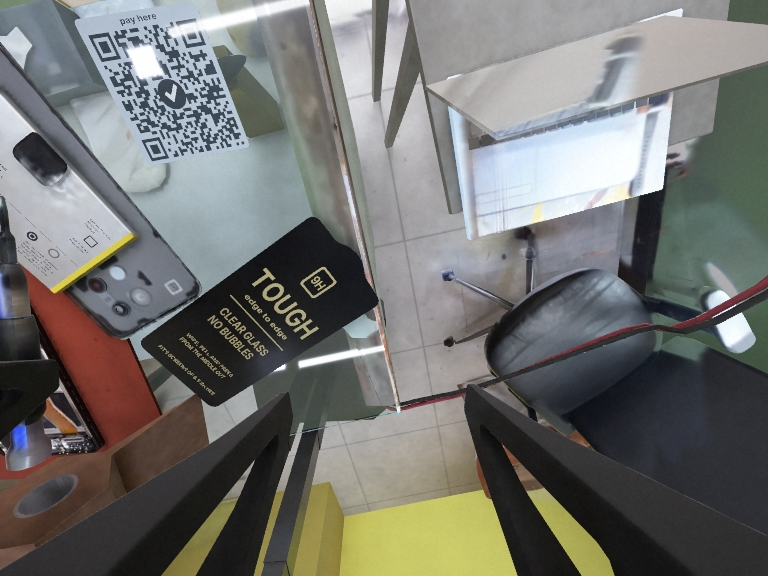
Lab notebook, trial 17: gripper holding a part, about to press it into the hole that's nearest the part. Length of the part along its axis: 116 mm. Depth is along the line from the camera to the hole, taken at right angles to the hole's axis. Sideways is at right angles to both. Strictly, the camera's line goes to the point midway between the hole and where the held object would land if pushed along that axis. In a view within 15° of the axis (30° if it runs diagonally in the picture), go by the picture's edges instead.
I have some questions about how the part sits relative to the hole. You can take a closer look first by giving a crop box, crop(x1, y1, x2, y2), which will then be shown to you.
crop(0, 410, 160, 570)
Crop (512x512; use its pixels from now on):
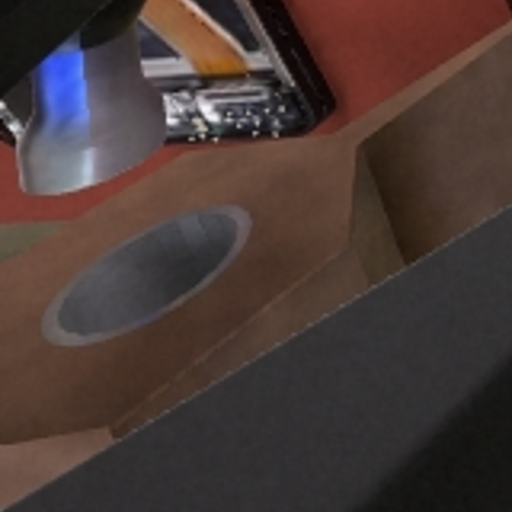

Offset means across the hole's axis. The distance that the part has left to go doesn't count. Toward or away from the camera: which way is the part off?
Away from the camera

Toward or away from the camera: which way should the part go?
Toward the camera

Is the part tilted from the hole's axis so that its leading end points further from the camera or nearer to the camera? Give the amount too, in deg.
4 degrees nearer

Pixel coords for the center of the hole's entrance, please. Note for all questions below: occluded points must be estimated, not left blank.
(152, 270)

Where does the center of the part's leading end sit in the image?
(97, 160)

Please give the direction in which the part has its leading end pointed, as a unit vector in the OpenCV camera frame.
[-0.10, 0.99, 0.14]

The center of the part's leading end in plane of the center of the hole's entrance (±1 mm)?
no

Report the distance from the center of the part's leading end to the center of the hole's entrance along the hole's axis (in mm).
21.1

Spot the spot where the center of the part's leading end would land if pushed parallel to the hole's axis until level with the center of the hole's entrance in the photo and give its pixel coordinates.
(149, 261)
